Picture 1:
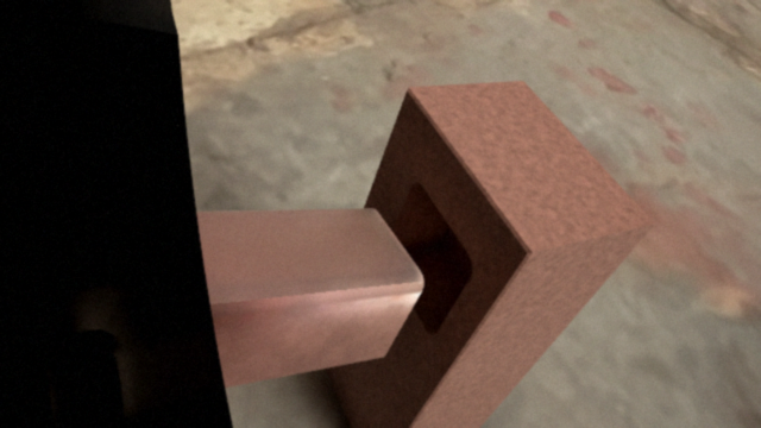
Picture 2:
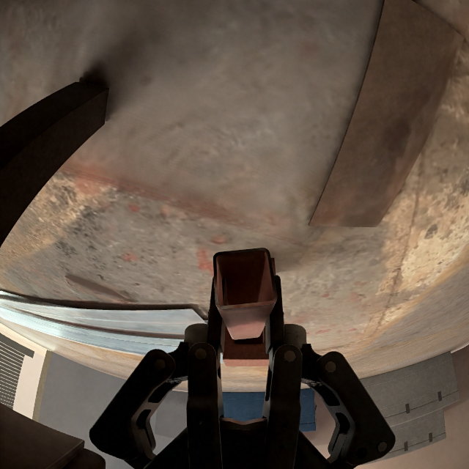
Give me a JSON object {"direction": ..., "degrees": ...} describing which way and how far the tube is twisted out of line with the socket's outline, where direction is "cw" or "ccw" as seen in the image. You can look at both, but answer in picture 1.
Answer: {"direction": "ccw", "degrees": 6}

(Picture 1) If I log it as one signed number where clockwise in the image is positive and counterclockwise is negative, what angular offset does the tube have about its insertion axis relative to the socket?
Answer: -6°

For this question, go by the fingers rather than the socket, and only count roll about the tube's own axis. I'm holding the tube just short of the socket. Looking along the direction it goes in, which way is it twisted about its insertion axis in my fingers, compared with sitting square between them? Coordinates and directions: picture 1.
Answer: Counterclockwise

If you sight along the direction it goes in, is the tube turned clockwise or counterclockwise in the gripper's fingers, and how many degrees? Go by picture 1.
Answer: Counterclockwise, 7 degrees

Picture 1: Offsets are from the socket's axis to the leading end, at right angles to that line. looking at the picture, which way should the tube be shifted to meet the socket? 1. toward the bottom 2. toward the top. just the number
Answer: 2

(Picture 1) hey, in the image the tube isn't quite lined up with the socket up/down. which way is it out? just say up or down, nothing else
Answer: down

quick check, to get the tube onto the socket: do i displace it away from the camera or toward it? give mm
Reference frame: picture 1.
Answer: away from the camera, 1.8 mm

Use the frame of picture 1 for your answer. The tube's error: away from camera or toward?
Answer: Toward the camera.

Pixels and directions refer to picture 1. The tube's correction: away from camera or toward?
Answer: Away from the camera.

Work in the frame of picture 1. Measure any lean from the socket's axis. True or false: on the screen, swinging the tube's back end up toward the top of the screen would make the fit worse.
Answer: True

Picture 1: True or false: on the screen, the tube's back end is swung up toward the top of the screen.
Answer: True

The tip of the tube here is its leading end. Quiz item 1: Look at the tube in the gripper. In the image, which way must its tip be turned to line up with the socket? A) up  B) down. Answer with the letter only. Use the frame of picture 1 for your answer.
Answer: A

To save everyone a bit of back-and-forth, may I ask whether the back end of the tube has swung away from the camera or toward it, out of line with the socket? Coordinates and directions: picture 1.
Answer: Toward
